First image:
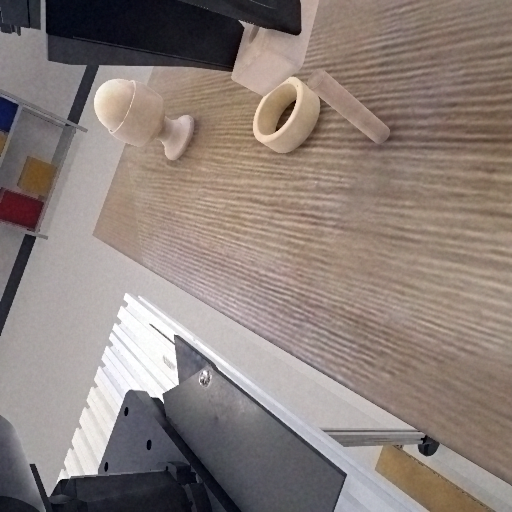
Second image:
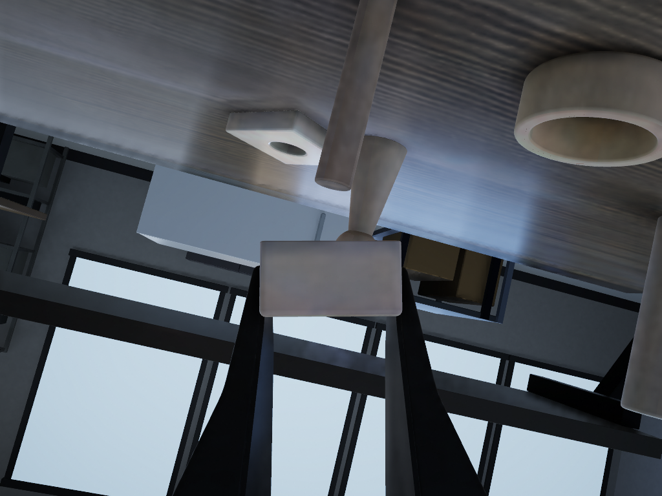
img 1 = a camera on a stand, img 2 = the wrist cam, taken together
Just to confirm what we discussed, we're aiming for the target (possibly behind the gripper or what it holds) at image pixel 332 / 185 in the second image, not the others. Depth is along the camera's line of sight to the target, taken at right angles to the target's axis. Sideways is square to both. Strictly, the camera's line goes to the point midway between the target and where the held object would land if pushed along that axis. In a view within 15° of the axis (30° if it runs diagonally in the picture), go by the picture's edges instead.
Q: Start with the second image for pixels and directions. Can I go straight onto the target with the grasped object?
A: No. Swing the grasped object's rear end 14° left, pivoting on its leading end. Move the grasped object 2.9 mm left and 4.3 mm toward the camera. Then push it straight on.
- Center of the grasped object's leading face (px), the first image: (289, 51)
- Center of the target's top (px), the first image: (315, 78)
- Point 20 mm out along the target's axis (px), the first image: (280, 48)
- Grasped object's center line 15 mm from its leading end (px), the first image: (256, 31)
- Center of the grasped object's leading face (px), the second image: (330, 247)
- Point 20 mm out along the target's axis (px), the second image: (311, 270)
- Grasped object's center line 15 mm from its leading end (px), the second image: (330, 311)
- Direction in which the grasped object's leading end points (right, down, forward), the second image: [-0.01, -1.00, 0.10]
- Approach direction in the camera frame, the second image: [0.24, -0.97, 0.11]
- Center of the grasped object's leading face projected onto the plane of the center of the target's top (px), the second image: (343, 192)
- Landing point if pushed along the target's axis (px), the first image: (312, 70)
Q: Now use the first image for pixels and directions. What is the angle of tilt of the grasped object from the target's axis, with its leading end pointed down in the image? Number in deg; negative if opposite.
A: -9
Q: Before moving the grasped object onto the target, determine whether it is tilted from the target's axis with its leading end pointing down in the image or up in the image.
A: Up
